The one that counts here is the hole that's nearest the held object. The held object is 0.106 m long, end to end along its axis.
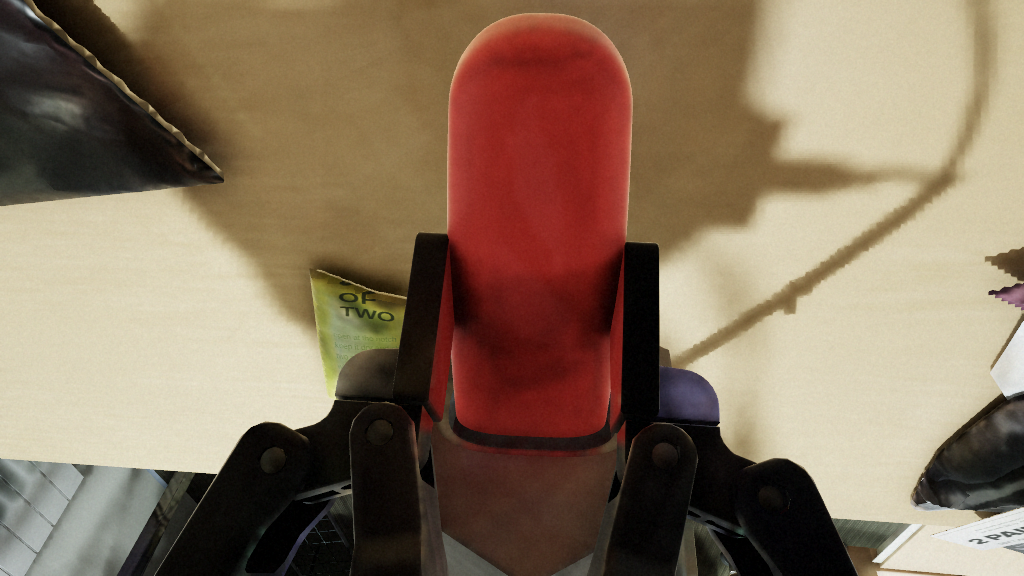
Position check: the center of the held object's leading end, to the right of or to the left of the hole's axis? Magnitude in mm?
0.5 mm left
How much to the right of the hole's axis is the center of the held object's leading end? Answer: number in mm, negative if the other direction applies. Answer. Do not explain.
-0.5
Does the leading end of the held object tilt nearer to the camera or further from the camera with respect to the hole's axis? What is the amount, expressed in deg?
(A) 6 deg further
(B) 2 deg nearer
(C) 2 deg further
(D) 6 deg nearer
D
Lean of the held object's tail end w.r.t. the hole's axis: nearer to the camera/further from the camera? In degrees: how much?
6 deg further
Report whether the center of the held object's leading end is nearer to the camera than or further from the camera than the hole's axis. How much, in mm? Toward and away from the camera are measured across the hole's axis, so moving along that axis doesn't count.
0.3 mm nearer
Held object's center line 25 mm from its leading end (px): [532, 347]
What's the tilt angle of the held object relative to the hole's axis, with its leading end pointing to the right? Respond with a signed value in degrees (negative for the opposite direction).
1
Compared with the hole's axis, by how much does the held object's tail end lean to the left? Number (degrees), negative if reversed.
1
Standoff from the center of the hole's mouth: 1.1 mm
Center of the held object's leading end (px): [531, 408]
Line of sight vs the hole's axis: 33 deg
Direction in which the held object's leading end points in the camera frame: [0.00, 0.76, 0.65]
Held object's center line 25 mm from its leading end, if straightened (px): [533, 354]
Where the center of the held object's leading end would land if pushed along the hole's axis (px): [530, 410]
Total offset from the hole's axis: 0.6 mm
